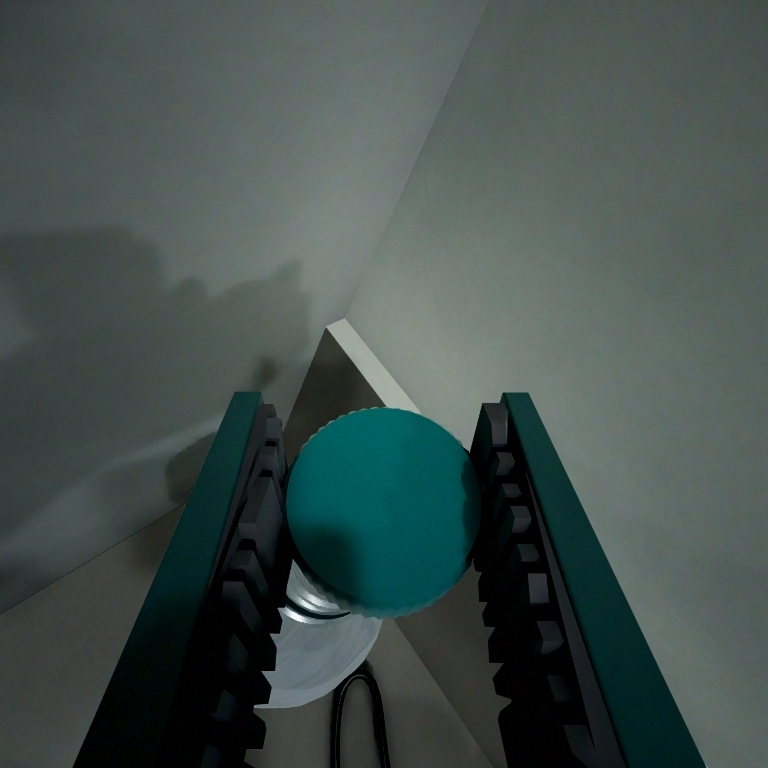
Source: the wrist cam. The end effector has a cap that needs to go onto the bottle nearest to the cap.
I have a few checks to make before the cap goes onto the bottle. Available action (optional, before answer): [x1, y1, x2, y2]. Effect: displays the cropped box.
[240, 340, 540, 640]
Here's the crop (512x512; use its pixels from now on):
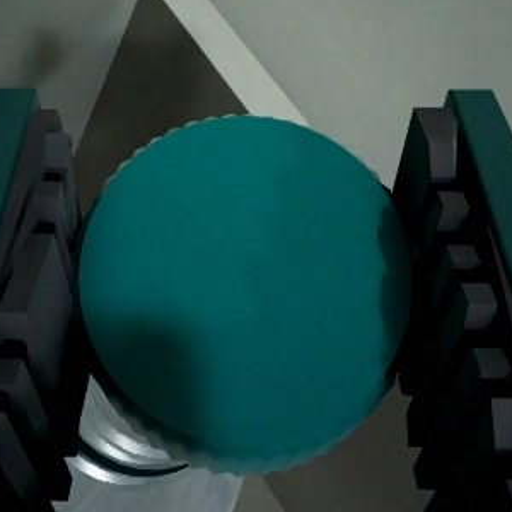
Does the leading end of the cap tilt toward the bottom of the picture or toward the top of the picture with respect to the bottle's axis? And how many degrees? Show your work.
Leading end at (243, 298)
10 mm back along its center line: (246, 267)
If it were straight, that would be at (282, 273)
The difference has a component of 4.3 px toward the top of the picture
At about 11.01 px/mm, that's 4.3 / 11.01 = 0.4 mm
Its tail end leans asin(0.4 / 10) = 2° that way, so its leading end points toward the bottom of the picture
=> 2 deg down
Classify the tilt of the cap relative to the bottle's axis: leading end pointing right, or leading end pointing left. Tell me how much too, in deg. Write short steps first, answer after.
Leading end at (243, 298)
10 mm back along its center line: (246, 267)
If it were straight, that would be at (282, 273)
The difference has a component of 33.9 px left
At about 10.29 px/mm, that's 33.9 / 10.29 = 3.3 mm
Its tail end leans asin(3.3 / 10) = 19° that way, so its leading end points right
=> 19 deg right
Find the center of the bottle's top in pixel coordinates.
(173, 342)
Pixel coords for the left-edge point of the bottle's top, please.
(63, 334)
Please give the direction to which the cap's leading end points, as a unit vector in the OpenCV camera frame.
[-0.02, 0.55, 0.84]
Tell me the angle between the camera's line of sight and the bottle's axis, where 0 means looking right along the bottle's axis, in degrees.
18
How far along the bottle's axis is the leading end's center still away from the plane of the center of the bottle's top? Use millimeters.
25.0 mm
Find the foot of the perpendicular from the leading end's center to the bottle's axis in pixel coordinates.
(240, 297)
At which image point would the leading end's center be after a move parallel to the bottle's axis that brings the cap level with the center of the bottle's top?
(176, 342)
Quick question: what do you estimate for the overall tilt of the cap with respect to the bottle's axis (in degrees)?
19
